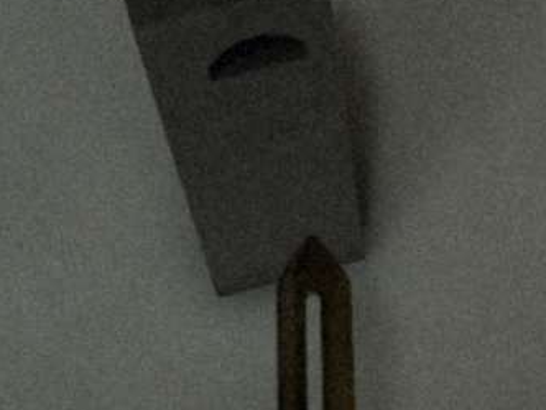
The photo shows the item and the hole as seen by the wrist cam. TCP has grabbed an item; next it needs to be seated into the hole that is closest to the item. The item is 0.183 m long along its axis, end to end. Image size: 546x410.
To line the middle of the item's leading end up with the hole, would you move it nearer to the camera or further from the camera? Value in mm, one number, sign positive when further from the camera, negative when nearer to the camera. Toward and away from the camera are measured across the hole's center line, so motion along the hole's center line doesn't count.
-0.2
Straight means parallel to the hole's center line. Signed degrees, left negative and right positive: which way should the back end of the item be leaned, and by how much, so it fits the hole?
+13°
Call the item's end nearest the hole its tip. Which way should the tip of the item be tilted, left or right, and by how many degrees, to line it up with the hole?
Left, 13 degrees
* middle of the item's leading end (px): (311, 235)
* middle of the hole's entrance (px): (256, 53)
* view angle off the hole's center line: 52°
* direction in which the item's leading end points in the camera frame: [-0.05, -0.89, 0.46]
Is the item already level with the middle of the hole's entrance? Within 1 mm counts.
no
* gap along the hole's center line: 31.3 mm
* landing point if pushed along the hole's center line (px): (257, 54)
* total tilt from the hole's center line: 13°
